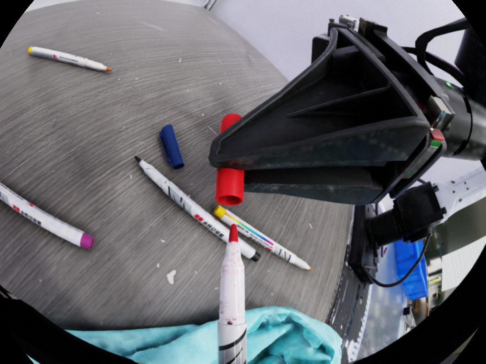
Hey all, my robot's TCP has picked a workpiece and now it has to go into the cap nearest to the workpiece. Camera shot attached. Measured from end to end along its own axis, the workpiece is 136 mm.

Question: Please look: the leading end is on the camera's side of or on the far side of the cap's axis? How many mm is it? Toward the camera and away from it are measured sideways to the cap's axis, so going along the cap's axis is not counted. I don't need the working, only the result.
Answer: far side, 2.2 mm
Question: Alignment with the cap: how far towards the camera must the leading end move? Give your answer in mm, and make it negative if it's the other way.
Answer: 2.2
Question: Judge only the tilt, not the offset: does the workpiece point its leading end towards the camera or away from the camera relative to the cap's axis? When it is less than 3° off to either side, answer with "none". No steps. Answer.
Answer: none
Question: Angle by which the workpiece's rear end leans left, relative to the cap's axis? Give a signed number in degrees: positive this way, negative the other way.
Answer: 0
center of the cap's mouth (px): (229, 200)
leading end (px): (233, 223)
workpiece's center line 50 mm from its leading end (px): (231, 356)
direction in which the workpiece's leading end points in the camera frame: [0.01, -0.88, 0.48]
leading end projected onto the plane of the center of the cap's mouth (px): (234, 203)
